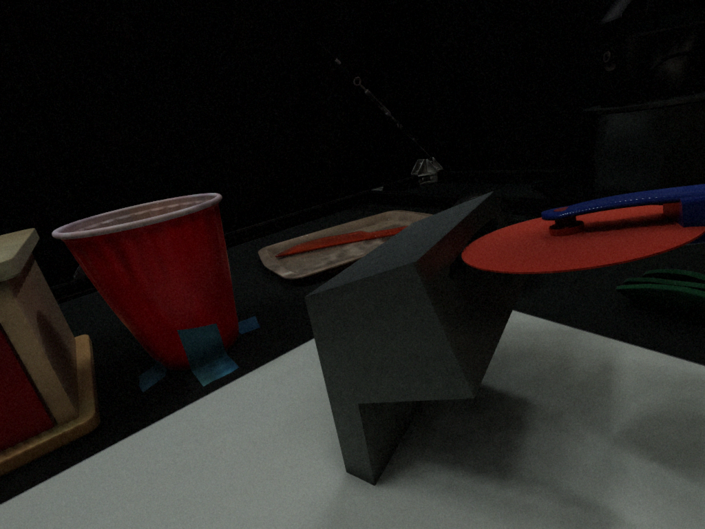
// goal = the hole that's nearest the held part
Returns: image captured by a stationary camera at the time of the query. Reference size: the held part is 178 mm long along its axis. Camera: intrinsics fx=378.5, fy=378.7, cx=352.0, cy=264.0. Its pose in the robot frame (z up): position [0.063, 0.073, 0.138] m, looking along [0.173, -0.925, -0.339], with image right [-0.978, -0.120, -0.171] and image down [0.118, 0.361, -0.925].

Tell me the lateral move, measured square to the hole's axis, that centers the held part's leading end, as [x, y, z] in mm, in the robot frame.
[-8.6, -16.5, -2.9]
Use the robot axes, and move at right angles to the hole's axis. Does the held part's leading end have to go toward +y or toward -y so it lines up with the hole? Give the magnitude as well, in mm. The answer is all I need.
-y, 17 mm
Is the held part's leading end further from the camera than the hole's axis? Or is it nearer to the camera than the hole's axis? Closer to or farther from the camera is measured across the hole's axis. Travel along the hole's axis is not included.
nearer
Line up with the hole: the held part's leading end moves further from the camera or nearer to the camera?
further
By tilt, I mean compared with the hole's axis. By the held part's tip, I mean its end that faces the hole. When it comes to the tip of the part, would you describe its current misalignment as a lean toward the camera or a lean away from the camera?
Toward
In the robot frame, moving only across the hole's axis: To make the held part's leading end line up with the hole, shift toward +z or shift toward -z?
-z
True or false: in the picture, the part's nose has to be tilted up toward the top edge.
False
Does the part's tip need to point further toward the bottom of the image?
Yes
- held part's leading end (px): (461, 253)
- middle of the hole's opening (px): (477, 243)
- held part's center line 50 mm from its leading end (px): (648, 222)
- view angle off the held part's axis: 83°
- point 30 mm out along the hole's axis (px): (567, 215)
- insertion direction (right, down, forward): [-0.74, 0.26, 0.62]
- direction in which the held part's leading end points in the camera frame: [-0.91, 0.16, 0.39]
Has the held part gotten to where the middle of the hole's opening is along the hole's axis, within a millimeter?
yes
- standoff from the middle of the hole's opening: 1 mm
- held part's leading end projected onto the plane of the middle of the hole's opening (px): (459, 254)
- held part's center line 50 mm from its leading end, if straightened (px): (651, 195)
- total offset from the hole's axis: 19 mm
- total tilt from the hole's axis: 17°
